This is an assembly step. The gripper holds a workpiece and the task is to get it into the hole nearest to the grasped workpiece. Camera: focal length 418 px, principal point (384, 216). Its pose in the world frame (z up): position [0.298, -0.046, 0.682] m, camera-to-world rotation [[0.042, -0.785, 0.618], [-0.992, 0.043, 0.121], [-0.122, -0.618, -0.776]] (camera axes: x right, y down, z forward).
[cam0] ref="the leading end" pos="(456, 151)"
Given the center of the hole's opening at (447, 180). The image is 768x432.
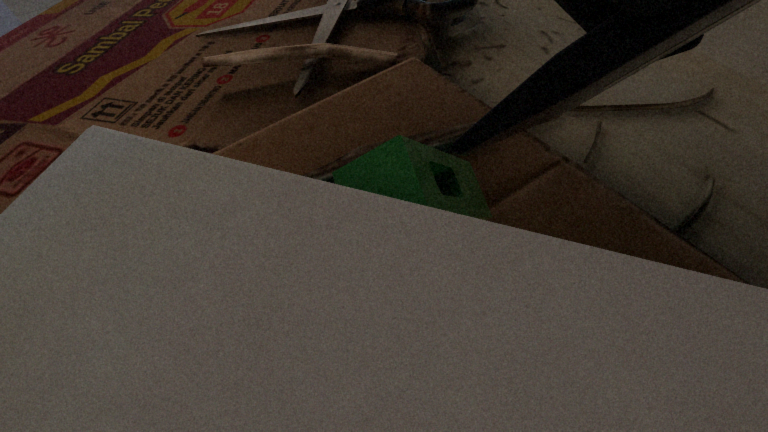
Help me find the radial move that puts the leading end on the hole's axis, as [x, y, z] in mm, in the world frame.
[-3.9, -1.7, -2.7]
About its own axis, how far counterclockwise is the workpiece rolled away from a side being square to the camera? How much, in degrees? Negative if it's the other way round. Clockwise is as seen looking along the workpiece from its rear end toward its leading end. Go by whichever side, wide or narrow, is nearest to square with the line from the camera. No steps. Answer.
-11
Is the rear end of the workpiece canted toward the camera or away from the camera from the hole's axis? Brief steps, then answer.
If it were straight, the workpiece would be seen about 76° from end-on
It's seen about 82° from end-on
Its rear end leans 82 - 76 = 6° away from the camera, so its leading end points toward the camera
=> Away
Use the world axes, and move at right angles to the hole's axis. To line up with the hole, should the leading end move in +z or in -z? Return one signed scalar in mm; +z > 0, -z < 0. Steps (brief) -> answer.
Move down in the image ≈ 5.0 mm, along [-0.66, -0.40, -0.64]
Move away from the camera ≈ -0.8 mm, along [0.75, -0.28, -0.60]
z: 5.0 × -0.64 + -0.8 × -0.6 = -2.7 mm
=> -2.7
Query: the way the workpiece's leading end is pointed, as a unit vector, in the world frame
[-0.19, 0.86, -0.48]
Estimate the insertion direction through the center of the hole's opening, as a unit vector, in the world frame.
[-0.06, 0.87, -0.48]
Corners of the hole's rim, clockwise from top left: (427, 160), (452, 167), (464, 198), (441, 194)
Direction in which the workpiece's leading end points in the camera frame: [-0.80, 0.48, 0.36]
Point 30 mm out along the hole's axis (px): (577, 117)
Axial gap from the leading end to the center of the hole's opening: 4.7 mm
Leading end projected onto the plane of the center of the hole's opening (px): (438, 160)
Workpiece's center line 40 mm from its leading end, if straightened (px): (645, 55)
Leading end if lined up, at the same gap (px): (465, 171)
